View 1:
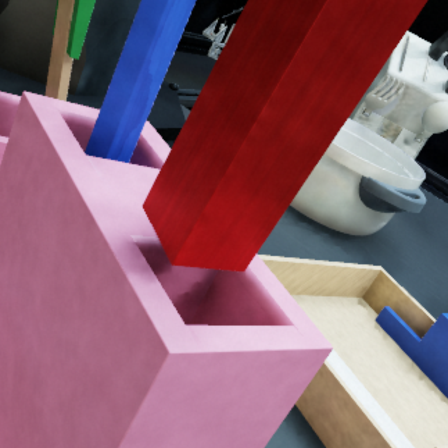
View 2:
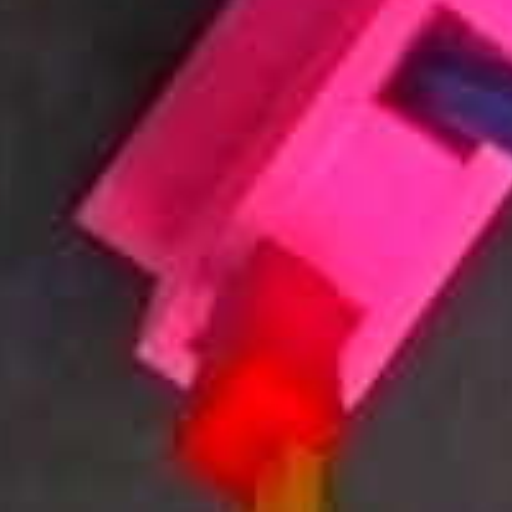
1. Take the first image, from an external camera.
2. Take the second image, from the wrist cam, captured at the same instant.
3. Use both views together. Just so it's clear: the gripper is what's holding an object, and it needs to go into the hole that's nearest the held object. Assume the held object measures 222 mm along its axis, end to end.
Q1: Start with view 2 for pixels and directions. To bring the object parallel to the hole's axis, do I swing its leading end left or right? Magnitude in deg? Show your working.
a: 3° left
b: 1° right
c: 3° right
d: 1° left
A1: Leading end at [276, 295]
50 mm back along its center line: [260, 410]
If it were straight, that would be at [283, 380]
The difference has a component of 23.1 px left
At about 7.87 px/mm, that's 23.1 / 7.87 = 2.9 mm
Its rear end leans asin(2.9 / 50) = 3° that way, so its leading end points right
Answer: a
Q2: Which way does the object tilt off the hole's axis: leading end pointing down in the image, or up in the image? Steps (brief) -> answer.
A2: Leading end at [276, 295]
50 mm back along its center line: [260, 410]
If it were straight, that would be at [283, 380]
The difference has a component of 29.8 px down in the image
At about 7.7 px/mm, that's 29.8 / 7.7 = 3.9 mm
Its rear end leans asin(3.9 / 50) = 4° that way, so its leading end points up in the image
Answer: Up
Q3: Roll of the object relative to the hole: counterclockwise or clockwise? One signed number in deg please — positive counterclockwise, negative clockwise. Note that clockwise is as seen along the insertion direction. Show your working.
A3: Across its leading end, its midline runs from [239, 269] to [313, 322]
Matched to the hole, that would run from [239, 270] to [314, 321]
So it's rolled about 1° clockwise
Answer: -1
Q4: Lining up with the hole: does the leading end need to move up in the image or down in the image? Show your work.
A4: Leading end at [276, 295], hole at [276, 327]
Gap along the axis ≈ 4.5 mm
Pushed straight in, it lands at [276, 290]
Its miss has a component of 37.3 px up in the image
Scale that way ≈ 5.91 px/mm
Offset = 37.3 / 5.91 = 6.3 mm
Answer: Down
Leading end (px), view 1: [192, 239]
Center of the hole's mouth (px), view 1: [212, 279]
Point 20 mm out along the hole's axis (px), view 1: [265, 181]
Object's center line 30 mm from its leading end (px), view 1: [283, 86]
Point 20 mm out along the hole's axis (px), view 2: [278, 358]
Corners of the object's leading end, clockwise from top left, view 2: [267, 233], [340, 286], [286, 357], [212, 305]
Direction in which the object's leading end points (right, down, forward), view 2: [-0.03, -0.15, 0.99]
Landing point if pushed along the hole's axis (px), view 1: [182, 260]
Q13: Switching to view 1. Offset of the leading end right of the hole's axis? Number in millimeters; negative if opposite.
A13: -6.2
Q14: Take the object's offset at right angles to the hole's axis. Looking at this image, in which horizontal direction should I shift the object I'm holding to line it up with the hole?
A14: To the right.
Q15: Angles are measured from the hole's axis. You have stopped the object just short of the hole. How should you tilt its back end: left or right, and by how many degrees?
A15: Left, 4°
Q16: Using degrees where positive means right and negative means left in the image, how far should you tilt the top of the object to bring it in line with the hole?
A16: -4°
